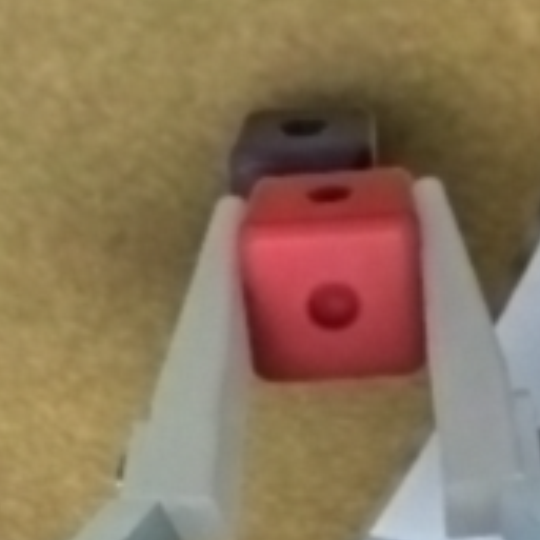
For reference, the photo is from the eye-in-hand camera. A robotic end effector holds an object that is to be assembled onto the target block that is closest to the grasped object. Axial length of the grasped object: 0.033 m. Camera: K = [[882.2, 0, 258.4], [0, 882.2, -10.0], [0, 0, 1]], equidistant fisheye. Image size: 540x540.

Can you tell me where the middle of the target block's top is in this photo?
[302, 220]

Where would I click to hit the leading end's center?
[338, 242]

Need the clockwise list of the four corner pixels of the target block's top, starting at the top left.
[226, 158], [370, 153], [375, 278], [239, 281]

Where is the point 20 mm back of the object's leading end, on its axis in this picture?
[335, 278]

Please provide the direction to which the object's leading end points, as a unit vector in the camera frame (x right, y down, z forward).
[0.11, -0.08, 0.99]

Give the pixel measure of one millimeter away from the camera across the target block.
3.8

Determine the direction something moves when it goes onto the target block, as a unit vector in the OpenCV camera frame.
[0.12, -0.20, 0.97]

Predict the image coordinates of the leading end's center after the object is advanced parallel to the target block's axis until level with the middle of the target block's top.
[341, 210]

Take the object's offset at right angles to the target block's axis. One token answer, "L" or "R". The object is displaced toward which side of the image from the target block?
R

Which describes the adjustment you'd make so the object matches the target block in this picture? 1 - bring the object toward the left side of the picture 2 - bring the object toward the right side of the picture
1

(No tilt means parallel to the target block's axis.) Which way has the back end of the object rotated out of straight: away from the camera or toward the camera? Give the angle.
Toward the camera, 7°

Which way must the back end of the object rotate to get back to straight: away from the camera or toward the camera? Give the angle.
Away from the camera, 7°

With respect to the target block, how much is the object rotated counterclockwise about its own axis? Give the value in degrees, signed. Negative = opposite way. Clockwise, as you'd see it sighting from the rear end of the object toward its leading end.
2

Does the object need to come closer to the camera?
No.

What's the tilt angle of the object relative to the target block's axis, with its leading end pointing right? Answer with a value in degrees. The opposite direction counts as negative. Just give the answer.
0
